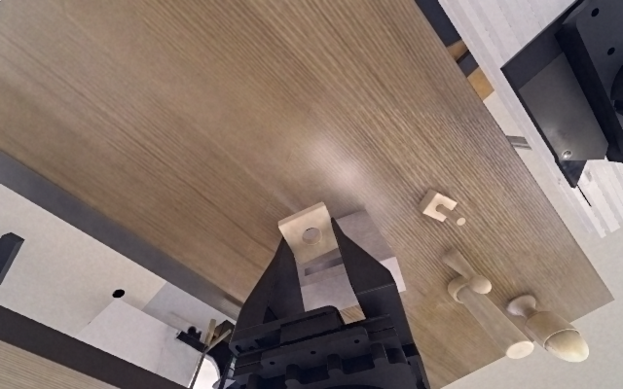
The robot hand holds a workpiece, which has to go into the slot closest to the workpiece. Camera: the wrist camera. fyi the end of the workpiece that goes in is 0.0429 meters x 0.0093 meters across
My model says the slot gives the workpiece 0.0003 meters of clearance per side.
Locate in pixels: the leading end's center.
(320, 252)
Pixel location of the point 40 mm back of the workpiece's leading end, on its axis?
(303, 218)
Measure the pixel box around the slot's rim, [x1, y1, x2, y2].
[304, 254, 348, 276]
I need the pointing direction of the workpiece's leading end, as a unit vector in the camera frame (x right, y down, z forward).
[0.36, 0.84, 0.40]
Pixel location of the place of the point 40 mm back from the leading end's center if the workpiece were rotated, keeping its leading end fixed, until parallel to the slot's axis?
(303, 217)
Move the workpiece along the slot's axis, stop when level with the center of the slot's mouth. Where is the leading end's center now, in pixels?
(325, 264)
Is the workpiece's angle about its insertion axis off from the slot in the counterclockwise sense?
Yes.
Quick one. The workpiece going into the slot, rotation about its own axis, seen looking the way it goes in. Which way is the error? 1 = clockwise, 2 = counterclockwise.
2
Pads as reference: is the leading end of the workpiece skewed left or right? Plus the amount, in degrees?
left, 1 degree
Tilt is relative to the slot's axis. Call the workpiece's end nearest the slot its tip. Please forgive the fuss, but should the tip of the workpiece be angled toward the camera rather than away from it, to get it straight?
Yes
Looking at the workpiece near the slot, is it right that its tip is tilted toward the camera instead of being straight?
No
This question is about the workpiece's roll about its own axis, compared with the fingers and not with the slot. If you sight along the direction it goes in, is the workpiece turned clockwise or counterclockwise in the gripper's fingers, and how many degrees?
Counterclockwise, 11 degrees
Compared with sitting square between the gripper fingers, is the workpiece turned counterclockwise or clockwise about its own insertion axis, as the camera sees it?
Counterclockwise
